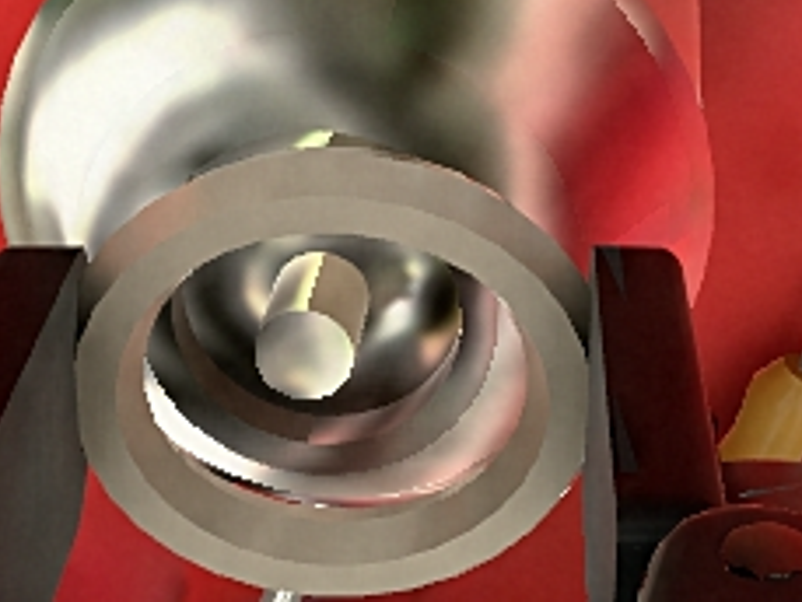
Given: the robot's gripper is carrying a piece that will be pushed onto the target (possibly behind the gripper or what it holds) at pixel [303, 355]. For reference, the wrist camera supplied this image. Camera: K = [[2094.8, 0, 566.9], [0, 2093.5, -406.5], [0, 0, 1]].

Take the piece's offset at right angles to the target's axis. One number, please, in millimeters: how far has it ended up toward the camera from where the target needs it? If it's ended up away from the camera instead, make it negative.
+5.5 mm
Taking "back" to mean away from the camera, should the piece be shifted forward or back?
back
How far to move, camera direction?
5.5 mm away from the camera.
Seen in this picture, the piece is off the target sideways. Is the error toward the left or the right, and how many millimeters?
Toward the right, 2.6 mm
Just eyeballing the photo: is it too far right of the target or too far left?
It's too far right.
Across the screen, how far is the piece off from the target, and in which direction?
2.6 mm to the right
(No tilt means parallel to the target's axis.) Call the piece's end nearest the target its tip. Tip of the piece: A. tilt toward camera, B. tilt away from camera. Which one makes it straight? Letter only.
B
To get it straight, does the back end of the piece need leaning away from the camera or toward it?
Toward the camera
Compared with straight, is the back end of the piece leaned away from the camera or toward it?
Away from the camera
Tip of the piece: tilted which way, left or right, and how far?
6° to the left
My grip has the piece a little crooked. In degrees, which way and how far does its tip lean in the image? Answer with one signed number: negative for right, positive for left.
6°
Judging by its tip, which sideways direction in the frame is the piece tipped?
Left
